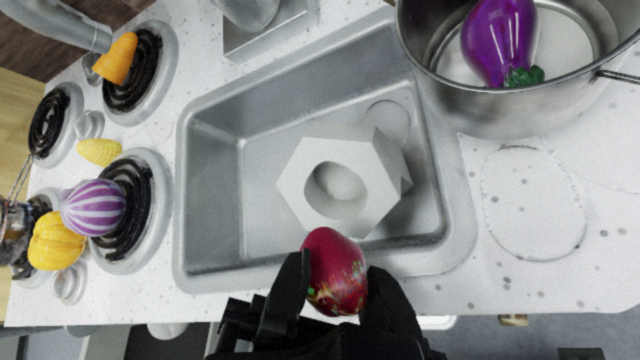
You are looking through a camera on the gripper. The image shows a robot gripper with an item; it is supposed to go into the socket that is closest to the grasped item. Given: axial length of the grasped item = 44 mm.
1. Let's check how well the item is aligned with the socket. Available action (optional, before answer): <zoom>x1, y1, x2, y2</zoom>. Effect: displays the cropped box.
<zoom>210, 100, 460, 350</zoom>
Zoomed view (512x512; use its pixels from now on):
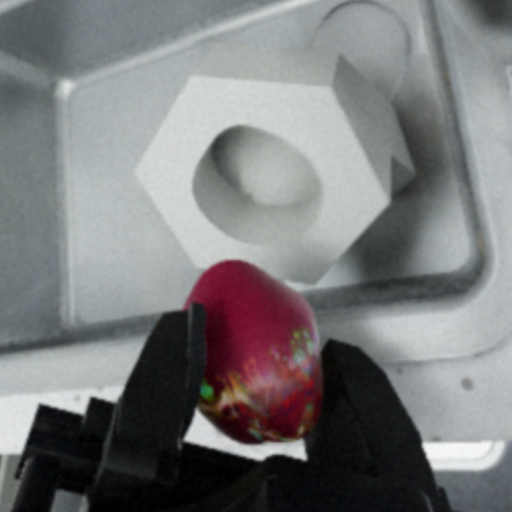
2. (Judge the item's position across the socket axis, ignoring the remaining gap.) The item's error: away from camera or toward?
Away from the camera.
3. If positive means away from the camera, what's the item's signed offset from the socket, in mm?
+24.2 mm
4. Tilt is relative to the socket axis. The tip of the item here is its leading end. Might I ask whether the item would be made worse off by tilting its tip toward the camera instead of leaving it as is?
No
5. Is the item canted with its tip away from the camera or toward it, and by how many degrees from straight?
Tip away from the camera, 15°
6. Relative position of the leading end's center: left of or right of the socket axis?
Right
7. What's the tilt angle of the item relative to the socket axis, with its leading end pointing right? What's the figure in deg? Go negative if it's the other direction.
-12
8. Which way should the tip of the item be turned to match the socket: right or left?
Right
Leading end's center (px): (245, 323)
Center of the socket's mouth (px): (256, 188)
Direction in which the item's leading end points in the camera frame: [-0.04, -0.31, 0.95]
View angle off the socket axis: 32°
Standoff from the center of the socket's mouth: 34.8 mm
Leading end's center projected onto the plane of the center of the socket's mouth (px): (265, 254)
